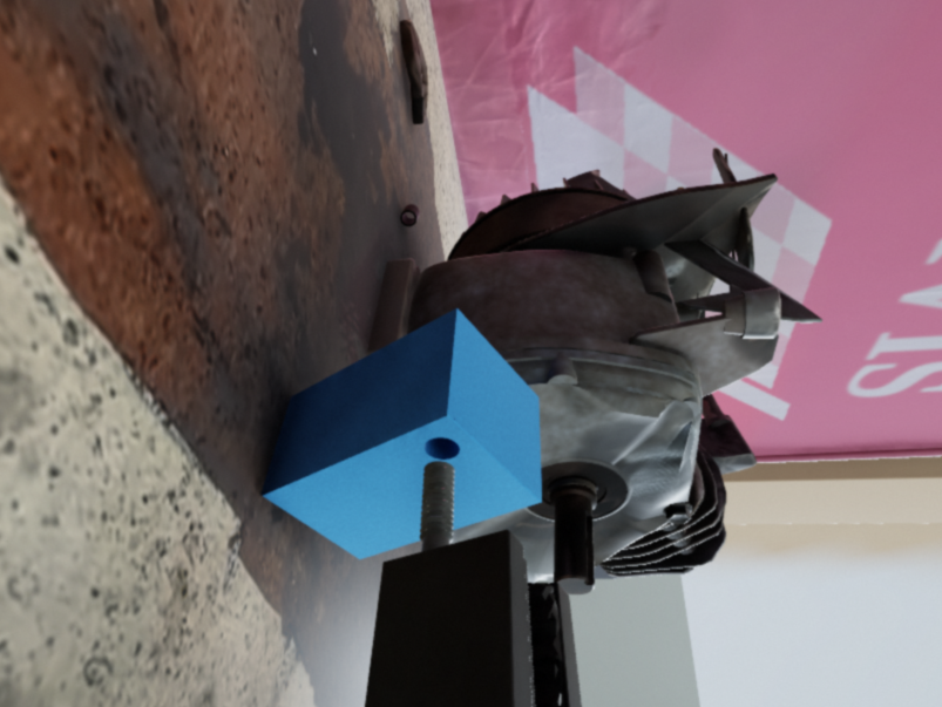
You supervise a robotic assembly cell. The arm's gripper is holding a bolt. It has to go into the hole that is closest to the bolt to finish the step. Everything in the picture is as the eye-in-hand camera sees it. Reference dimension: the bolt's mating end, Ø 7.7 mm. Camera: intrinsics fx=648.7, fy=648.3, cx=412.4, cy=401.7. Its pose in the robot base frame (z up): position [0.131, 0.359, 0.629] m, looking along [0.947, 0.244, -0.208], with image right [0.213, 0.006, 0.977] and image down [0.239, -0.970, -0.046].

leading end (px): (439, 470)
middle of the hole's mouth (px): (441, 448)
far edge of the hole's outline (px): (440, 459)
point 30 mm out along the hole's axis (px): (432, 546)
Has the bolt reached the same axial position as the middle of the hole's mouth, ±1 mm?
no
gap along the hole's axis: 13.6 mm
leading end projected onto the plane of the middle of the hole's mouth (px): (443, 428)
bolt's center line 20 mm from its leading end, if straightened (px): (432, 541)
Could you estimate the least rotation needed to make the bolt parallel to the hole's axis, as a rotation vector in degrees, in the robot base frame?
[2, -1, 0]
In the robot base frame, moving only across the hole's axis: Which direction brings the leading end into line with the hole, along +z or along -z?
-z
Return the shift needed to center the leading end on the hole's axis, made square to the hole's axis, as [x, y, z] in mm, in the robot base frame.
[7.5, -4.0, -1.7]
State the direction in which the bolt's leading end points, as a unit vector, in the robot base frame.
[0.48, 0.88, -0.05]
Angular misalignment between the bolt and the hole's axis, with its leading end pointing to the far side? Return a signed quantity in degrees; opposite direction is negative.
1
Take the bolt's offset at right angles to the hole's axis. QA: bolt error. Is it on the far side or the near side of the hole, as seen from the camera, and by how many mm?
Near side, 8.7 mm
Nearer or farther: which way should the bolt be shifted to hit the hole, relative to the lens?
Farther
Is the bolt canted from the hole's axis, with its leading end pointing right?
no
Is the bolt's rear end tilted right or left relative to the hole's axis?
right
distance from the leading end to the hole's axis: 8.7 mm
